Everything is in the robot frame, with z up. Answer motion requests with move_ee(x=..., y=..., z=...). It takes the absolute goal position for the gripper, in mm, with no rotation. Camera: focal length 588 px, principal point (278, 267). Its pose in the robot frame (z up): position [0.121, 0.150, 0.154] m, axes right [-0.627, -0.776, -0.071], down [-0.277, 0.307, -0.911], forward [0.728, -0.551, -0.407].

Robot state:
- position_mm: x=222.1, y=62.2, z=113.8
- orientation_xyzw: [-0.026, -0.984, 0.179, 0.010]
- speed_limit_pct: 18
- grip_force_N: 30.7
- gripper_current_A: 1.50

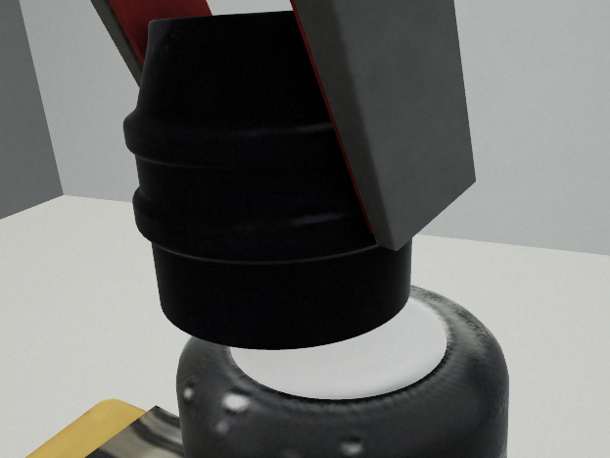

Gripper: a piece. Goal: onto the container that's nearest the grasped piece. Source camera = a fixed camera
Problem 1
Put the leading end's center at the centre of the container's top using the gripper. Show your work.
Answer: Now at x=222.1, y=62.2, z=113.8
Move by x=-12.3, y=-4.5, z=-9.4
x: 222.1 - 12.3 = 209.8
y: 62.2 - 4.5 = 57.7
z: 113.8 - 9.4 = 104.4
=> move_ee(x=209.8, y=57.7, z=104.4)
